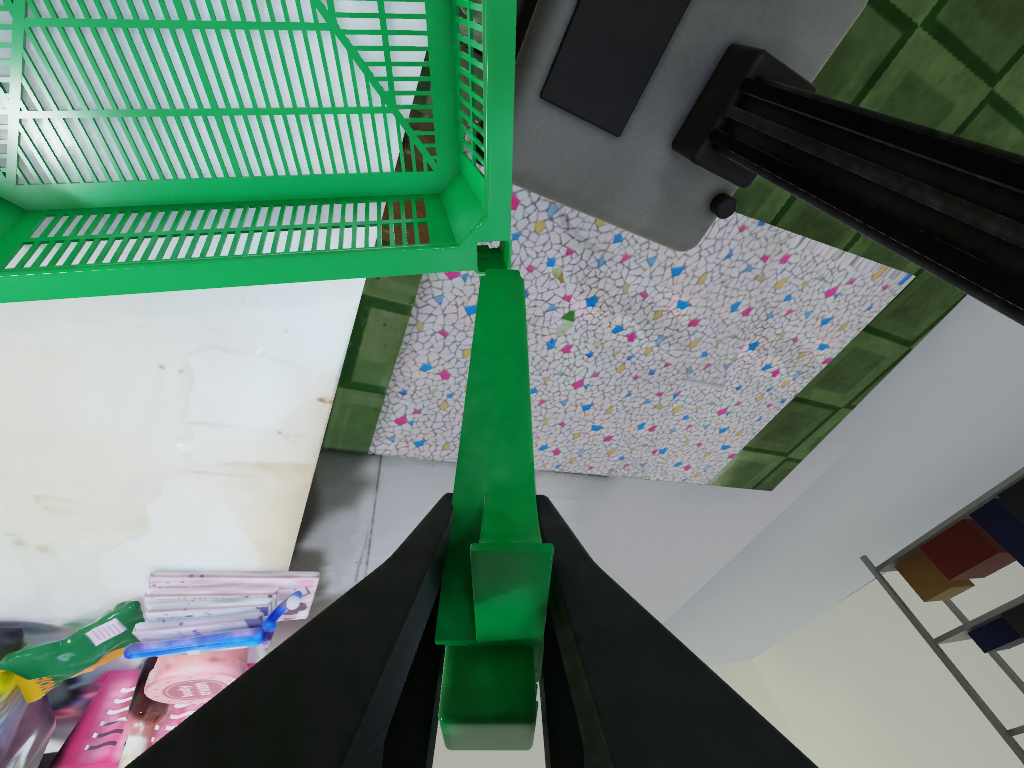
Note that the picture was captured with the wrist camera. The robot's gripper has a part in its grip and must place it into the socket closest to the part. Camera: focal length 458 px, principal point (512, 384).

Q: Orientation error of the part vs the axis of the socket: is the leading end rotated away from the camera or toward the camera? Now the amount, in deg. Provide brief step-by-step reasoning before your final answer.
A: If it were straight, the part would be seen about 32° from end-on
It's seen about 25° from end-on
Its tail end leans 32 - 25 = 7° toward the camera, so its leading end points away from the camera
=> 7 deg away
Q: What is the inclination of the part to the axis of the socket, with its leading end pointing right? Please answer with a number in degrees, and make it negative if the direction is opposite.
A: 9
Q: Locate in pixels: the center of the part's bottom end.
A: (503, 285)
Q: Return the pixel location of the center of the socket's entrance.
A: (493, 256)
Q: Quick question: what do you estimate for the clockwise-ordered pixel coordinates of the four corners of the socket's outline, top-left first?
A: (476, 242), (509, 240), (508, 269), (477, 272)
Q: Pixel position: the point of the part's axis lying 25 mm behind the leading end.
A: (502, 311)
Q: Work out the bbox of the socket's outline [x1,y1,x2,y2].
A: [476, 240, 509, 272]
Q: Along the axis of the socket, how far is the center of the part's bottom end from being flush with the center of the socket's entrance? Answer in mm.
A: 27.4 mm
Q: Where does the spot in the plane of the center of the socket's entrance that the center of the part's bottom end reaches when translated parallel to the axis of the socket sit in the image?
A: (493, 257)
